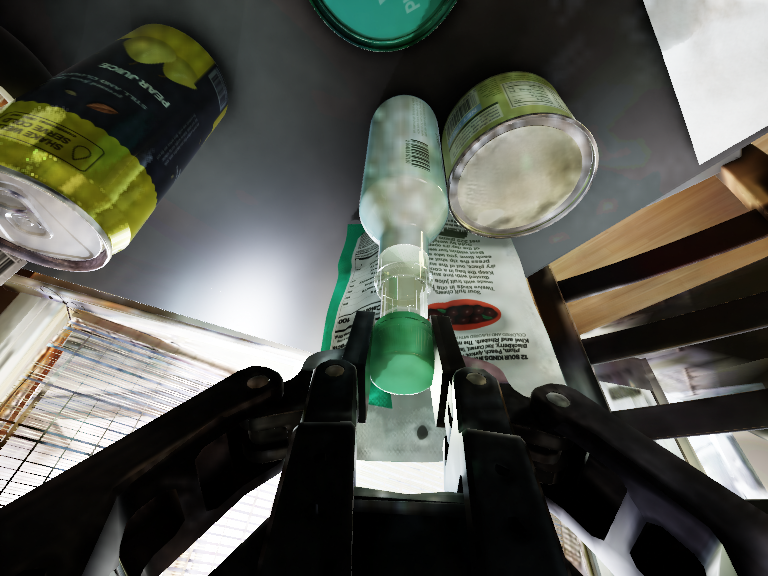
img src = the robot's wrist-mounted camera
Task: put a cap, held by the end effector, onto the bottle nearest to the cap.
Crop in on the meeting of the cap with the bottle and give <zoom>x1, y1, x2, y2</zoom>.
<zoom>360, 290, 480, 410</zoom>
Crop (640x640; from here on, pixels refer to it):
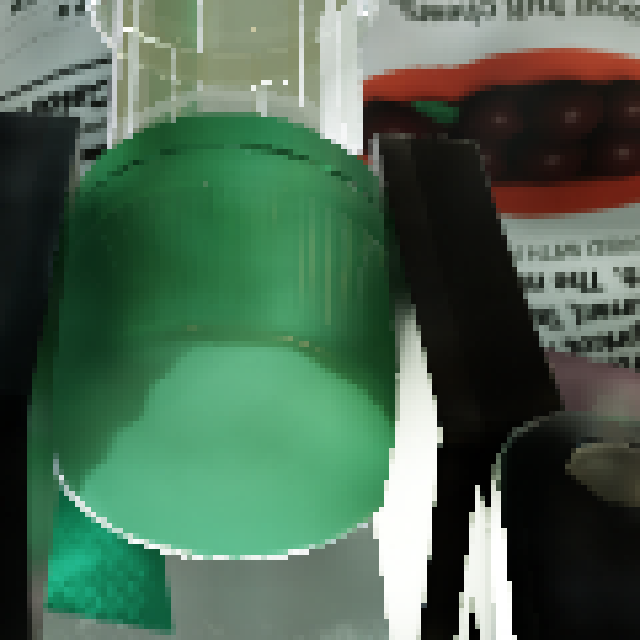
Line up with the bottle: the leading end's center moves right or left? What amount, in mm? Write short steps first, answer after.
Leading end at (231, 236), bottle at (232, 158)
Gap along the axis ≈ 7.7 mm
Pushed straight on, it lands at (231, 147)
Its miss has a component of 1.1 px left
Scale that way ≈ 13.01 px/mm
Offset = 1.1 / 13.01 = 0.1 mm
Answer: 0.1 mm right
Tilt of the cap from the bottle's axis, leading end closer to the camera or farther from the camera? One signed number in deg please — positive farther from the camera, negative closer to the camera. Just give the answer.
16
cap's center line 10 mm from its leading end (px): (228, 339)
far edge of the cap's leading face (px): (230, 349)
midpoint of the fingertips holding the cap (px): (226, 241)
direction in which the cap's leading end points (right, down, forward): [0.07, -0.60, 0.80]
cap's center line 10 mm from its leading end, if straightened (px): (231, 362)
